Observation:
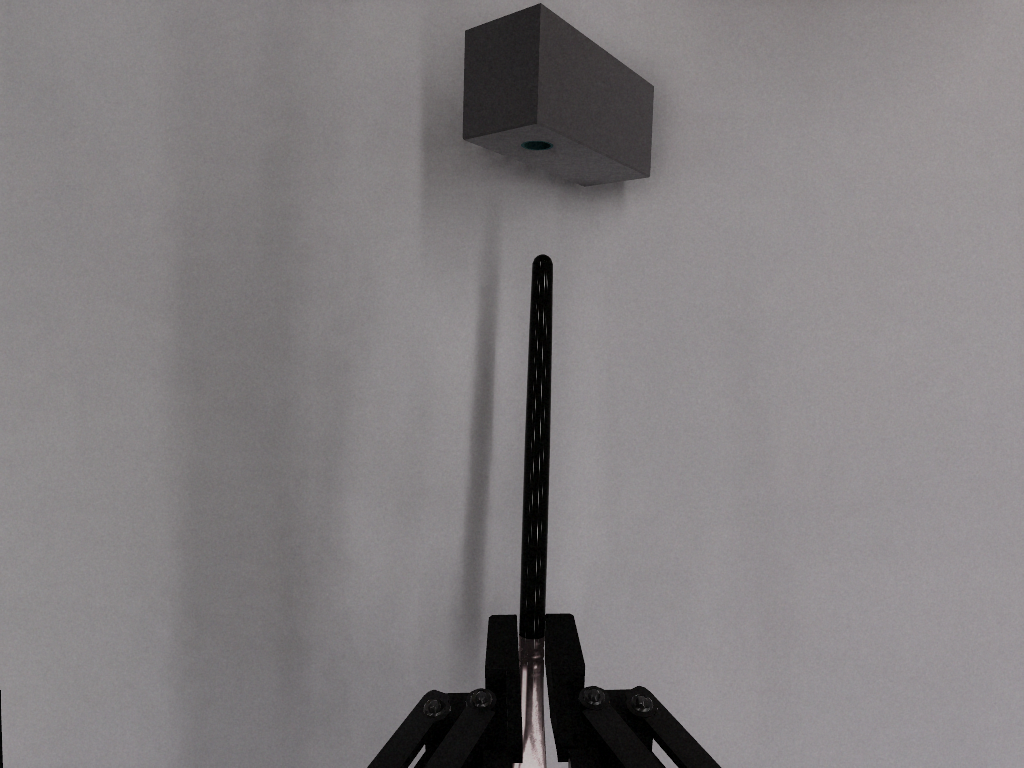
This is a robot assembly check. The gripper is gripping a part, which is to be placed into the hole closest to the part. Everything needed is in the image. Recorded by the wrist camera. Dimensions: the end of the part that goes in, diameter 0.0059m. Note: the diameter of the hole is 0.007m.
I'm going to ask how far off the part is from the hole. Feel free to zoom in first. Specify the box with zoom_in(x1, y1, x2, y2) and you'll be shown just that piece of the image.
zoom_in(360, 30, 690, 360)
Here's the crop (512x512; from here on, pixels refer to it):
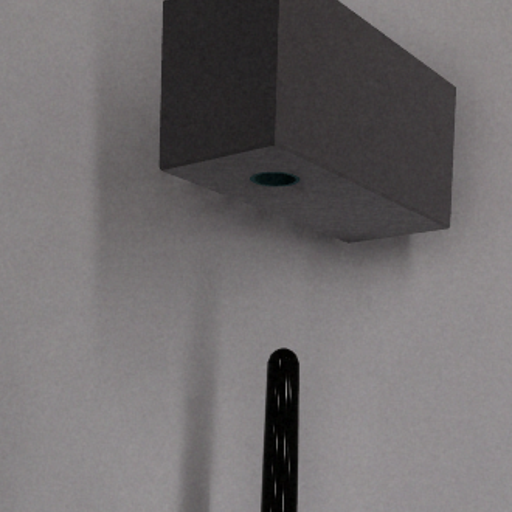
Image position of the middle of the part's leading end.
[283, 348]
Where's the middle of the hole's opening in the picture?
[274, 179]
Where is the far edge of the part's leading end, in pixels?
[283, 351]
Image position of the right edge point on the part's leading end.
[297, 348]
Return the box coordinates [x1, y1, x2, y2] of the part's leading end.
[269, 345, 297, 351]
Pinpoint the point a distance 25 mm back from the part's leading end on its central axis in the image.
[279, 493]
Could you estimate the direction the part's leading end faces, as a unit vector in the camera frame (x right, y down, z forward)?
[0.03, -1.00, 0.04]
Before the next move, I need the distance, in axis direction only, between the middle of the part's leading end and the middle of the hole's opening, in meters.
0.028 m
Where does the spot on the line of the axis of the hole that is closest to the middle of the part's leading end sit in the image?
[269, 346]
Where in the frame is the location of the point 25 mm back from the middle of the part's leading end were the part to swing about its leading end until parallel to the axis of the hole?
[279, 493]
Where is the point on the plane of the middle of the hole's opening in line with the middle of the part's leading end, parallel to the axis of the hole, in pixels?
[289, 183]
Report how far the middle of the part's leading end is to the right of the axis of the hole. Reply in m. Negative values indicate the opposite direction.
0.002
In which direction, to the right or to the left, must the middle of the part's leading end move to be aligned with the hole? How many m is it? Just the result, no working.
left, 0.002 m
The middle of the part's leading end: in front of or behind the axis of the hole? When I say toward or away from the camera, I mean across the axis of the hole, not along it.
behind
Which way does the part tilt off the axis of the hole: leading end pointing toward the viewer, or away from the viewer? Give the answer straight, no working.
away
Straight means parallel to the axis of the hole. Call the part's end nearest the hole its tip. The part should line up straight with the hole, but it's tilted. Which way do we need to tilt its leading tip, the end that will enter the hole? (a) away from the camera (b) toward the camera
b
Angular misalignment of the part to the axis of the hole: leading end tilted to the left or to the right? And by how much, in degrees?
0 deg
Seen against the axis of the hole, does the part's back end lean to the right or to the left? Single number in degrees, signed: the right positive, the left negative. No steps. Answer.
0
